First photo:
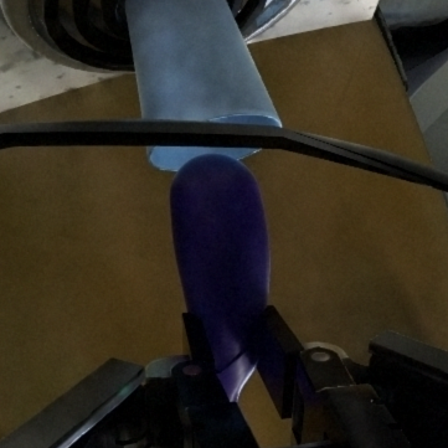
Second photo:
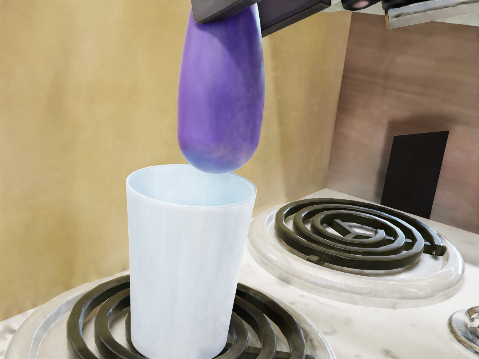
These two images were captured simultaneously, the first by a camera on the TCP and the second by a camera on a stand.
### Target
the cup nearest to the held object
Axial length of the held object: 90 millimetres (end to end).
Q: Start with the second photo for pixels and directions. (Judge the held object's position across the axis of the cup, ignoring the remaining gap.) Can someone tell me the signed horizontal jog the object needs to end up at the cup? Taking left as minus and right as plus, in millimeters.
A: -8.4 mm
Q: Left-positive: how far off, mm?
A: -8.4 mm
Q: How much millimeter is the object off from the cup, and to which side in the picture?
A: 8.4 mm to the right
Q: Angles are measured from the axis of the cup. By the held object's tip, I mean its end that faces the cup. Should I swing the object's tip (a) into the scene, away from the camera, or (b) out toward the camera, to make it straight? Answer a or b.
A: a
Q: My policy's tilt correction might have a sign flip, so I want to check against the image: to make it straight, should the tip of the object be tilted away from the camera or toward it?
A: The tip should be tilted away from the camera.
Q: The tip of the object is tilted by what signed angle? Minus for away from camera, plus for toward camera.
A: +11°
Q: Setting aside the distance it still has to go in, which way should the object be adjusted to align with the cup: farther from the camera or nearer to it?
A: Farther
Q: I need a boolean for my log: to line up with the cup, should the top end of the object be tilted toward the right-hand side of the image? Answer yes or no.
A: yes
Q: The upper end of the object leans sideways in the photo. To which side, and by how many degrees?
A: Left, 3°
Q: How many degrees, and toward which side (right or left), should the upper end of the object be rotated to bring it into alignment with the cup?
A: 3° to the right
